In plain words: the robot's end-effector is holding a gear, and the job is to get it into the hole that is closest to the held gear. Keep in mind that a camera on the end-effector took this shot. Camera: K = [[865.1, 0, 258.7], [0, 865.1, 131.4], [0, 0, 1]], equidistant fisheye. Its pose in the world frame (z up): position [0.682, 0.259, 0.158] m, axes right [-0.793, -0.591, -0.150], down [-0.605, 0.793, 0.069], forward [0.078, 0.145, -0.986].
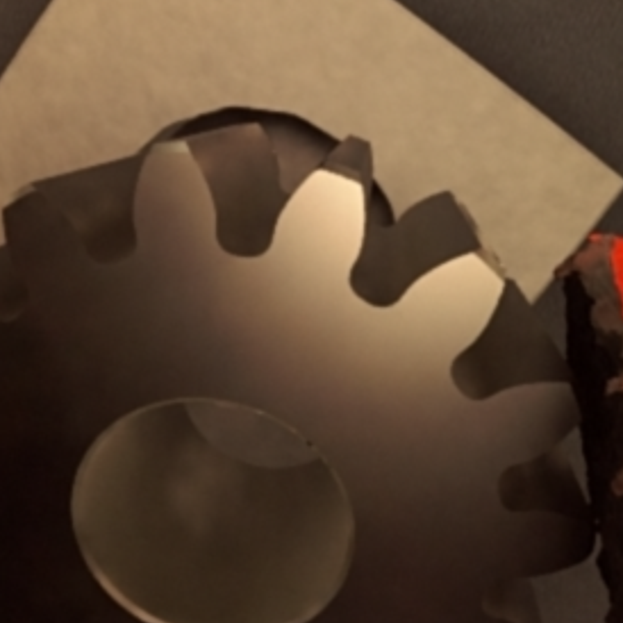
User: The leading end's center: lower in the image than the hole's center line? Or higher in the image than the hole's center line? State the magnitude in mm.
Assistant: Higher, 3.4 mm
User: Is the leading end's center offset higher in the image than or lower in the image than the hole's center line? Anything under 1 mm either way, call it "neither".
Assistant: Higher
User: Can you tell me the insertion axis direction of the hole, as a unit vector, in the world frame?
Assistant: [0.00, 0.00, -1.00]
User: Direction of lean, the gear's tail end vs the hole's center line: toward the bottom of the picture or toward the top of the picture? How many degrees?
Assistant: Up, 1.1 deg
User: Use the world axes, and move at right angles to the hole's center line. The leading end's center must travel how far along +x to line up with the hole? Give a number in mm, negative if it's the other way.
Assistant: 7.7
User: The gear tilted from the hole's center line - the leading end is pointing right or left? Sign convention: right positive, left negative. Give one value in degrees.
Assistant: -0.1
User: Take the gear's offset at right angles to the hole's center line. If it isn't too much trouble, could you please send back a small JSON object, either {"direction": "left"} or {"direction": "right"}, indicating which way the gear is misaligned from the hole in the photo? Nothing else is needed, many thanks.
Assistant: {"direction": "right"}
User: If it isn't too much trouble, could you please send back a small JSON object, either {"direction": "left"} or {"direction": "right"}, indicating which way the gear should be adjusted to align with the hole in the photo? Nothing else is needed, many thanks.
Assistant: {"direction": "left"}
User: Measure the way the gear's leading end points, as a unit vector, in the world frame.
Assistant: [-0.01, 0.02, -1.00]
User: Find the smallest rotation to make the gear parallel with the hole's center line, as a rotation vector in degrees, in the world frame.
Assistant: [-1, -1, 0]
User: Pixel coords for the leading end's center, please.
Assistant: x=271, y=382
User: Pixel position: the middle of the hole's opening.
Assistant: x=244, y=263
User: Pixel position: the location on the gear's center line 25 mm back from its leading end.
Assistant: x=209, y=527
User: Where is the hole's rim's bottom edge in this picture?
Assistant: x=244, y=409
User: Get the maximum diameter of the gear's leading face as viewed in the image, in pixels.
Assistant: 504 px
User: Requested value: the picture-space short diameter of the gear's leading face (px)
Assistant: 467 px
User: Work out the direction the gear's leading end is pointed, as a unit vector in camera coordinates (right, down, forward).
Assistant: [0.15, -0.05, 0.99]
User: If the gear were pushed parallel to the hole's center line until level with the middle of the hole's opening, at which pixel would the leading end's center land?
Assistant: x=325, y=243
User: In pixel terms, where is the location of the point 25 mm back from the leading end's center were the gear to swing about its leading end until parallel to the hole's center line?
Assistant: x=209, y=535
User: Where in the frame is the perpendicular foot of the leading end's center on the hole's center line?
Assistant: x=129, y=410
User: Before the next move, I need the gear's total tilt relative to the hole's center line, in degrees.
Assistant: 1.1 deg
